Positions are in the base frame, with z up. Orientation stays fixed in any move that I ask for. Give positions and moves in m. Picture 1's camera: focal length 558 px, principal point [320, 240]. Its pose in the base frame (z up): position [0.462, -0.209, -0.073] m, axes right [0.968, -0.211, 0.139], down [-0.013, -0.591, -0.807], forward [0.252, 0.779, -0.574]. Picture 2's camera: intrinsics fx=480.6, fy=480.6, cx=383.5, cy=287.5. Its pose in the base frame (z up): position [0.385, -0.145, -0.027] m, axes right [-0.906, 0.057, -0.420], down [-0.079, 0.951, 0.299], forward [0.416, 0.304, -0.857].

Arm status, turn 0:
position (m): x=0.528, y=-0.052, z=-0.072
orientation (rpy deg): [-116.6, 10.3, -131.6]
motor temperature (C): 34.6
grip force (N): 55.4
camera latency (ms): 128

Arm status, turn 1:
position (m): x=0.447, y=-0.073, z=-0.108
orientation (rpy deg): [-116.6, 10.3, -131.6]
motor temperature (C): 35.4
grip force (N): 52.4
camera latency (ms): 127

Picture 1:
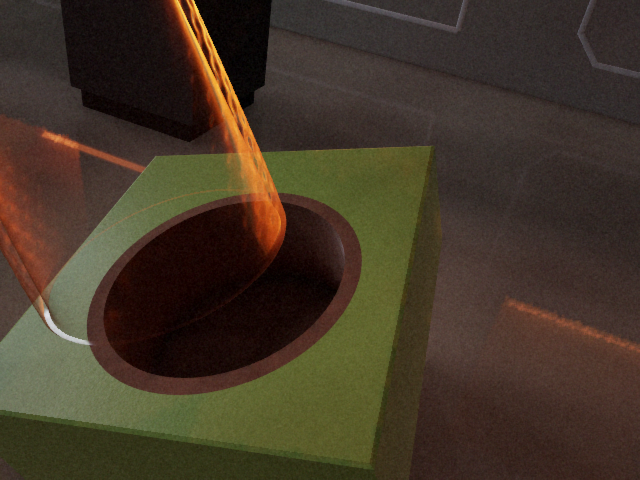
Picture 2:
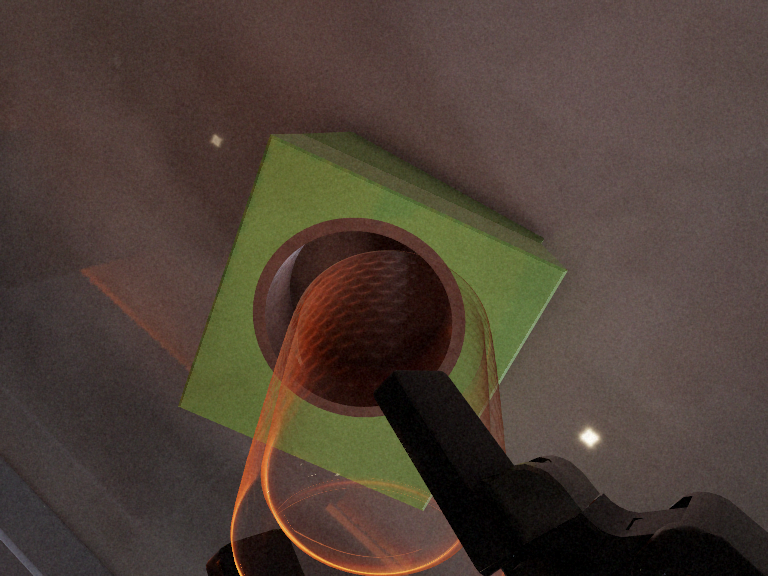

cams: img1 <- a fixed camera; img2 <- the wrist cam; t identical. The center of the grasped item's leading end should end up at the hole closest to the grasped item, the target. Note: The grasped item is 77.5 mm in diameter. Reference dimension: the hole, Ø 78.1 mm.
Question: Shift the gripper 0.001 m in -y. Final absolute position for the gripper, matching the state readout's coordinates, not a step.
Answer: x=0.447, y=-0.074, z=-0.108
